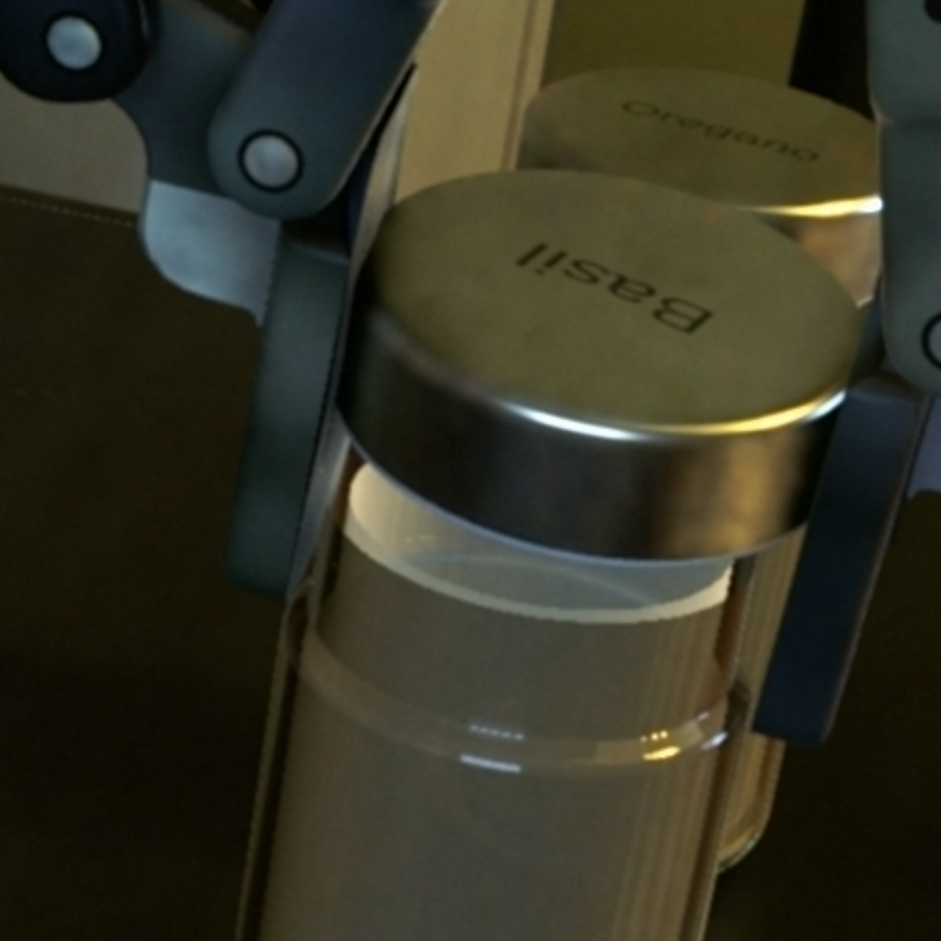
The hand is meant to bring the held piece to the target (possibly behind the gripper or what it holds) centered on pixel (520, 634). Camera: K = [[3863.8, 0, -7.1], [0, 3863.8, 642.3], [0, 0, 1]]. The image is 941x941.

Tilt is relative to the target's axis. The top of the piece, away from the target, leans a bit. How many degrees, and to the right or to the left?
2° to the right
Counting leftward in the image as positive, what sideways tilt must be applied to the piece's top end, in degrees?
2°
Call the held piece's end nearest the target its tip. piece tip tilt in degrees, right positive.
-2
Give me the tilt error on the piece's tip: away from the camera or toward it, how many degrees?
Away from the camera, 6°
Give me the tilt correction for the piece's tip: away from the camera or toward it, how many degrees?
Toward the camera, 6°
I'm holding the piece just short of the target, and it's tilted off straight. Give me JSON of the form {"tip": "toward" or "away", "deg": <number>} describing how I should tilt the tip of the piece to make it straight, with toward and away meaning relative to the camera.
{"tip": "toward", "deg": 6}
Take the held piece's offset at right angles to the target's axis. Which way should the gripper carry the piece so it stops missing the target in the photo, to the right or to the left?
It should carry it to the left.
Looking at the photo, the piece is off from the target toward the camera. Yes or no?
Yes
